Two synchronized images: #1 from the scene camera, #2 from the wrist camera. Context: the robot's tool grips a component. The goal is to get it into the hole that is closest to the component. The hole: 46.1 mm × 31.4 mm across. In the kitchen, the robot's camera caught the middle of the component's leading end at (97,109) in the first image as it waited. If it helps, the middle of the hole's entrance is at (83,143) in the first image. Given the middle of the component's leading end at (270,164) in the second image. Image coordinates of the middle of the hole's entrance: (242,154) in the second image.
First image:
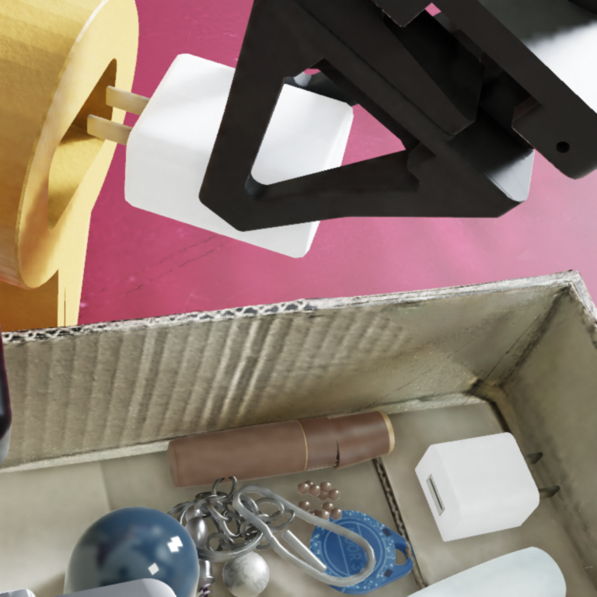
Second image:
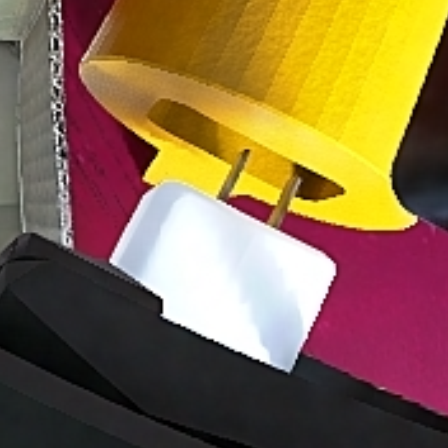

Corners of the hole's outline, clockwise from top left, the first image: (118,48), (110,131), (46,240), (49,157)
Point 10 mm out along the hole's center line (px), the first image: (118,156)
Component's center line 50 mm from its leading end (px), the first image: (277,165)
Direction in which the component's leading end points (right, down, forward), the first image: [-0.95, -0.31, 0.06]
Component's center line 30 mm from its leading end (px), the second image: (211,287)
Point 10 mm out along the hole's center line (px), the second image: (223,192)
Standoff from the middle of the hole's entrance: 2 mm
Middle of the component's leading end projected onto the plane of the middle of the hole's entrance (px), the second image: (273,158)
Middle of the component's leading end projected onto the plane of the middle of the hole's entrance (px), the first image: (91,107)
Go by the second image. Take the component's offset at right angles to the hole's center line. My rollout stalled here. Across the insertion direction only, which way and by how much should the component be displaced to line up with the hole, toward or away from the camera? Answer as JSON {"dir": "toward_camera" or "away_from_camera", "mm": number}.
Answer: {"dir": "away_from_camera", "mm": 8}
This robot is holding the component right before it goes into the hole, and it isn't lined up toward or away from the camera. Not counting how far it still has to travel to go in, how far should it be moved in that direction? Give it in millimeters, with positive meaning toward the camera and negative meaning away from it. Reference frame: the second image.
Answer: -8 mm
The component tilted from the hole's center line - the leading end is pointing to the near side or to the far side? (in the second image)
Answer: Far side
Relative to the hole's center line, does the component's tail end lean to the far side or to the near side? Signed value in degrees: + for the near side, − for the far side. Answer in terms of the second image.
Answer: 3.4
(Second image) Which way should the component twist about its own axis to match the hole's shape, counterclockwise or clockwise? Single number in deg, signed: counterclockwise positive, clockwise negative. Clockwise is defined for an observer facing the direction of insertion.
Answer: 0.7
